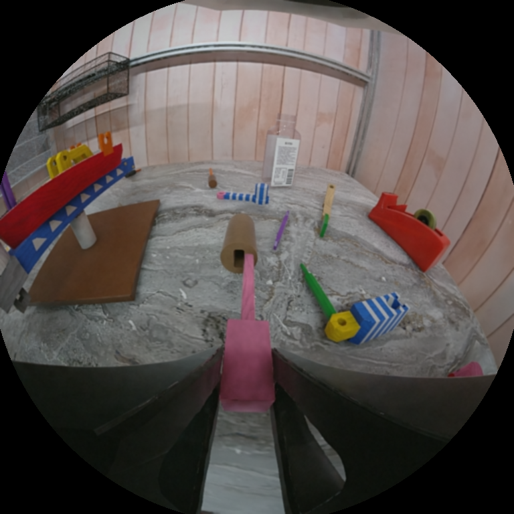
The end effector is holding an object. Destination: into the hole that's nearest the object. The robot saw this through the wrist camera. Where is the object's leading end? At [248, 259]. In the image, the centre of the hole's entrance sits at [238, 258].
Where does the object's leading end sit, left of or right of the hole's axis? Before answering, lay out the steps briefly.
Leading end at [248, 259], hole at [238, 258]
Gap along the axis ≈ 0.3 mm
Pushed straight in, it lands at [248, 259]
Its miss has a component of 9.8 px right
Scale that way ≈ 1.47 px/mm
Offset = 9.8 / 1.47 = 6.7 mm
=> Right

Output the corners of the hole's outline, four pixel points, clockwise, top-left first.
[233, 249], [244, 249], [244, 267], [233, 267]

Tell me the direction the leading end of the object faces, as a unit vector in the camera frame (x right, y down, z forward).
[-0.02, -0.51, 0.86]
